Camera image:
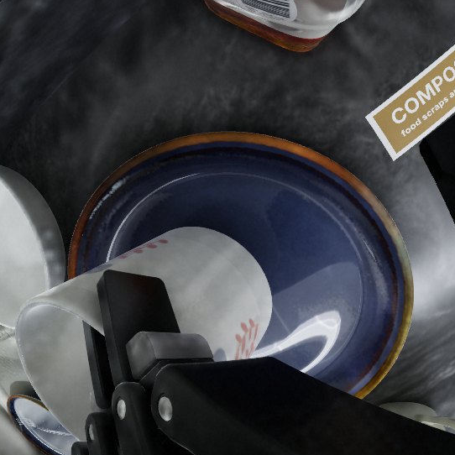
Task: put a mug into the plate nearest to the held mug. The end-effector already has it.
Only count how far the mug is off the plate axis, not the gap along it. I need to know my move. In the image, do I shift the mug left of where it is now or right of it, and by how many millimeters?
Right of it, 19.0 mm
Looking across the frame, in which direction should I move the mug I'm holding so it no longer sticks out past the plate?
To the right.
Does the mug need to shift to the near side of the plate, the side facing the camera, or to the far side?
far
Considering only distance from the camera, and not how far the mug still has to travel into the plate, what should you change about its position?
Move it farther from the camera
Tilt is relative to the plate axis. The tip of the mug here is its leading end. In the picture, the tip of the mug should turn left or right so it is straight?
left
